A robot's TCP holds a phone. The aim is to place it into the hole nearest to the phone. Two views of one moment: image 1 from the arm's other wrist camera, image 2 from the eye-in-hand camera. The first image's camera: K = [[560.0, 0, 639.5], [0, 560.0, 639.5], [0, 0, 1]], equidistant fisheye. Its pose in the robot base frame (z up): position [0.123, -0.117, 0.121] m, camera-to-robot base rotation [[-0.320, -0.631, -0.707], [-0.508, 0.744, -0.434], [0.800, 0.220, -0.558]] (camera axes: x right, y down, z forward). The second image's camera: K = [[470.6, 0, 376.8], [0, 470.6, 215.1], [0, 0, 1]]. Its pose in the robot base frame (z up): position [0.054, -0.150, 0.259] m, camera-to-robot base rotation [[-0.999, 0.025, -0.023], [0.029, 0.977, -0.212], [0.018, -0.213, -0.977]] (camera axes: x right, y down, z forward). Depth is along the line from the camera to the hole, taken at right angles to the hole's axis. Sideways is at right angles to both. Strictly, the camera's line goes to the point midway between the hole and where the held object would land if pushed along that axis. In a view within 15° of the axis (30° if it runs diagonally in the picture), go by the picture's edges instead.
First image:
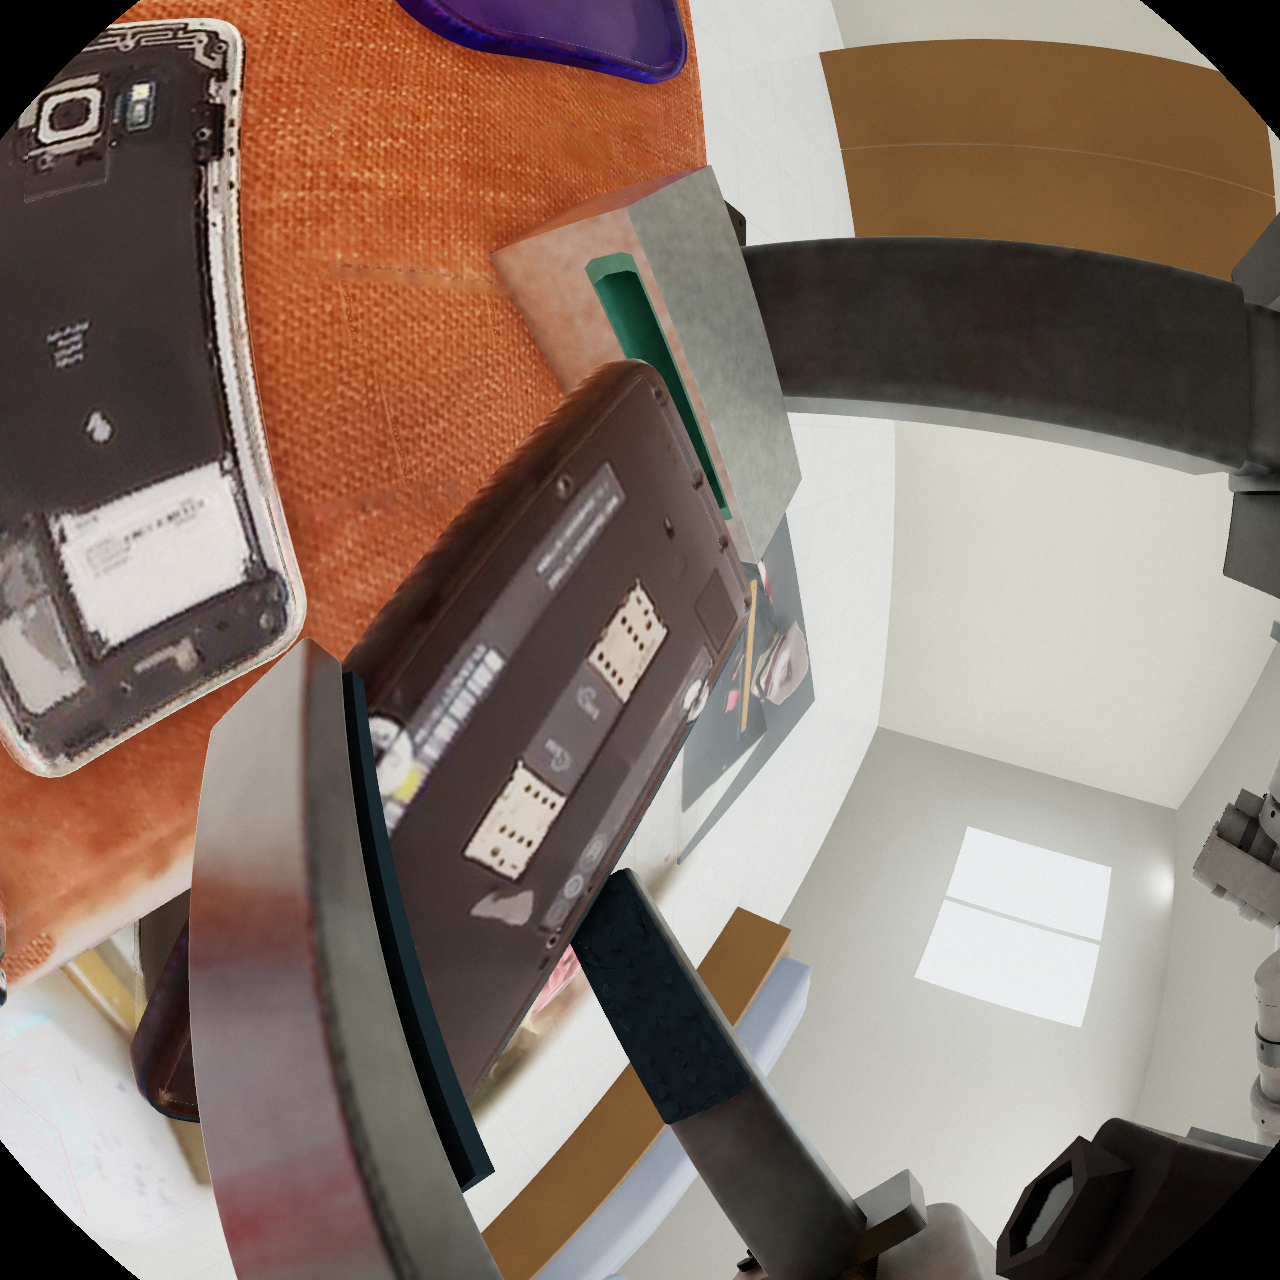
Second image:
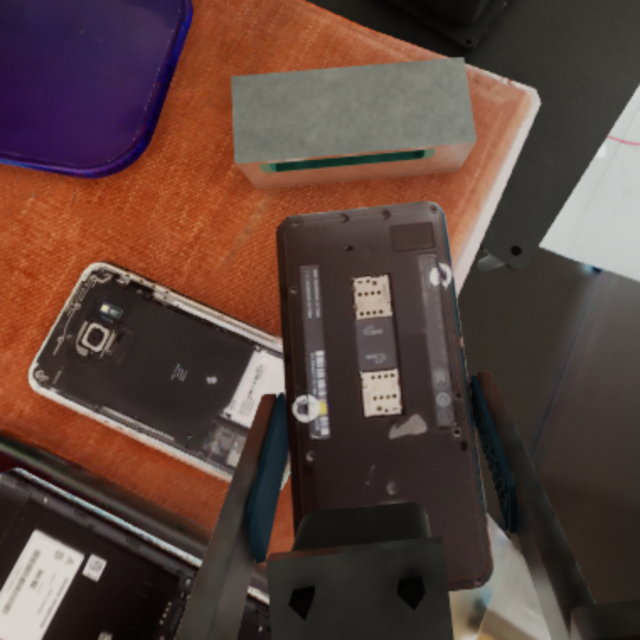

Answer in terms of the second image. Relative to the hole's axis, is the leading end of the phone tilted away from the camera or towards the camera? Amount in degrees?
0°

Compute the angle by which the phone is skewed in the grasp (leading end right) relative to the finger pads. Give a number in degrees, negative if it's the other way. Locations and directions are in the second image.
0

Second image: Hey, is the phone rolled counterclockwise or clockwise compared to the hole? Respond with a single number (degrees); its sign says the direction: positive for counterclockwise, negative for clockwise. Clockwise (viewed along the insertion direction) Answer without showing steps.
2

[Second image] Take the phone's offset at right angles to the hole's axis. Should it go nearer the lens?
No

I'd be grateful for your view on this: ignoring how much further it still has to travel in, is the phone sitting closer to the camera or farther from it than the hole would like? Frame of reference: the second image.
closer
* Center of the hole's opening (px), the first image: (667,402)
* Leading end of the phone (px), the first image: (698,492)
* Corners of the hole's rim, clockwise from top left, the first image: (591,278), (634,268), (727,509), (690,505)
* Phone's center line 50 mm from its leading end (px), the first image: (572,687)
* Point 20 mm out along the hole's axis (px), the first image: (630,447)
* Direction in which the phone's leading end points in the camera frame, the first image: [0.48, -0.79, 0.38]
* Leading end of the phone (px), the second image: (359,209)
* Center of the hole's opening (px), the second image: (348,161)
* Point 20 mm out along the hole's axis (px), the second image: (351,199)
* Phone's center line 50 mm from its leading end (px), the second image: (370,327)
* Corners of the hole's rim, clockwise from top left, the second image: (268,164), (426,149), (423,158), (273,172)
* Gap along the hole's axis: 30.8 mm
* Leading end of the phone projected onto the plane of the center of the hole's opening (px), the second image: (352,143)
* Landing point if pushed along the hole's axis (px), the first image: (751,412)

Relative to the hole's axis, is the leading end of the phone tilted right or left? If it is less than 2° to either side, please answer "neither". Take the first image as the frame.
neither
